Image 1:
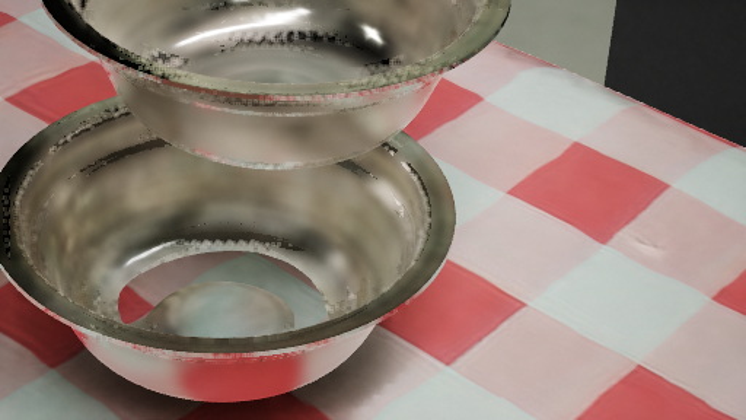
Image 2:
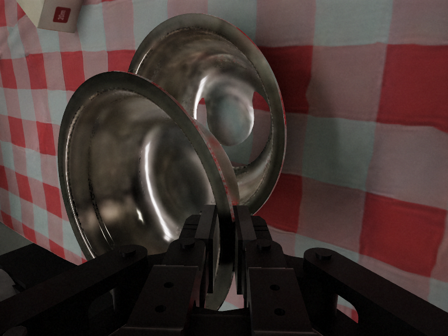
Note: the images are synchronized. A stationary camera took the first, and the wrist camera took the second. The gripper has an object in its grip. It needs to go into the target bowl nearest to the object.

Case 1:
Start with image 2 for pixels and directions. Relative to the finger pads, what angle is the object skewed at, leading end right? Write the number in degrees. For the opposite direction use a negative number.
36

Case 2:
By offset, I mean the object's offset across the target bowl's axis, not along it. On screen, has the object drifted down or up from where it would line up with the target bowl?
Down

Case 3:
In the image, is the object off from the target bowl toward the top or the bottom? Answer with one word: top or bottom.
bottom

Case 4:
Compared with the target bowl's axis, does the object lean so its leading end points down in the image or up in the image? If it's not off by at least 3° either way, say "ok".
ok
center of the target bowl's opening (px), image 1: [221, 203]
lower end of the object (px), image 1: [271, 104]
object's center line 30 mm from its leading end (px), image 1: [274, 15]
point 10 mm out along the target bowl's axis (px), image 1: [221, 174]
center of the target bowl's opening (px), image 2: [190, 127]
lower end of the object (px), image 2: [187, 185]
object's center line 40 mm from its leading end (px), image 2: [134, 205]
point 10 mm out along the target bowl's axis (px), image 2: [179, 129]
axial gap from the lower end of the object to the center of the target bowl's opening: 15 mm
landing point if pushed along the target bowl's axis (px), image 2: [203, 179]
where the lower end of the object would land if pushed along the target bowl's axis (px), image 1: [270, 145]

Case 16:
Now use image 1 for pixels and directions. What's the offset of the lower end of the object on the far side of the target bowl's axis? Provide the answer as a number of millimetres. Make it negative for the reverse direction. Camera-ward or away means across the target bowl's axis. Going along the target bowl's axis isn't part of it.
30

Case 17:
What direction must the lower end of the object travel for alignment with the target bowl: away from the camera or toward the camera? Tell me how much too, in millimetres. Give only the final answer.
toward, 30 mm
